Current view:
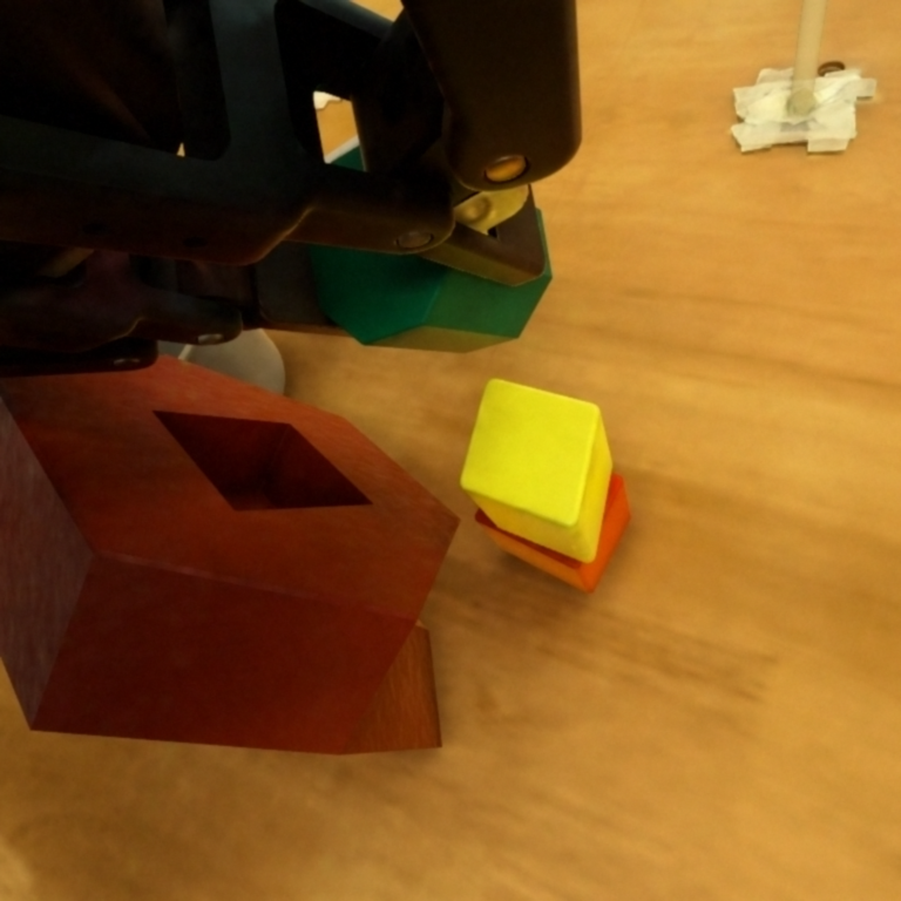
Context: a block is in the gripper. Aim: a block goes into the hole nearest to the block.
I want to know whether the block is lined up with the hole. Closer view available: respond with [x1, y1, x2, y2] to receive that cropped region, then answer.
[50, 140, 530, 620]
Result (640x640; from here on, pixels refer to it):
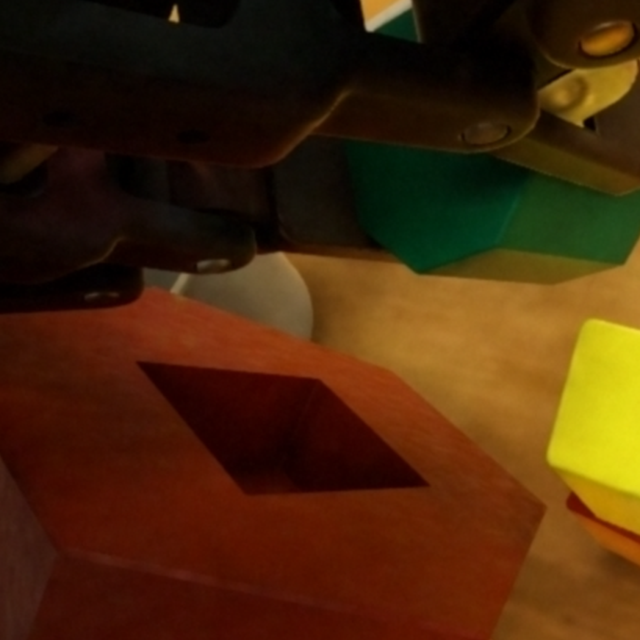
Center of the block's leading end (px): [462, 257]
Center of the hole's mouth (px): [289, 426]
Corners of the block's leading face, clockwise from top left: [346, 218], [493, 240], [559, 290], [420, 280]
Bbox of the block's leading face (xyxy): [346, 218, 559, 290]
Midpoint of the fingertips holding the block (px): [527, 169]
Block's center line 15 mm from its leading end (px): [500, 177]
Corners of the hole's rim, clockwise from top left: [134, 360], [319, 378], [432, 486], [246, 495]
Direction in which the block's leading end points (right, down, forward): [-0.45, 0.80, 0.40]
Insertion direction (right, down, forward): [-0.46, 0.84, 0.29]
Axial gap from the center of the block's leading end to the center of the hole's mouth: 39.4 mm
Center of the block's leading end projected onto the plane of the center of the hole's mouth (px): [370, 447]
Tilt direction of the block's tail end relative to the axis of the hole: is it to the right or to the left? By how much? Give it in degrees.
Left, 1°
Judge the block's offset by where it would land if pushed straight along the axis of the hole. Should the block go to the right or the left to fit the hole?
It should go to the left.
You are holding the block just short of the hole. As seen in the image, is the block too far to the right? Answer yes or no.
Yes
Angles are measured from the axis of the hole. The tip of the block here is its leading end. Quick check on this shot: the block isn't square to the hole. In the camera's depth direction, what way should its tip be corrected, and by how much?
Toward the camera, 7°
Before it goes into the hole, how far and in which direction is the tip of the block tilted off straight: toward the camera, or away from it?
7° away from the camera
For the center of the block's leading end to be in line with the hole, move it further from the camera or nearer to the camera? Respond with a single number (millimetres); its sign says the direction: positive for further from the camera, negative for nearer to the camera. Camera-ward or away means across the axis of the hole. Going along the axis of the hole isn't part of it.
-5.3
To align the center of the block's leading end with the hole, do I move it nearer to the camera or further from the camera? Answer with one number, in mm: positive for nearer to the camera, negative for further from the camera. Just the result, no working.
+5.3
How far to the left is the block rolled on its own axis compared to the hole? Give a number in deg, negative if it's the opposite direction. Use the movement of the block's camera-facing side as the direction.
-5
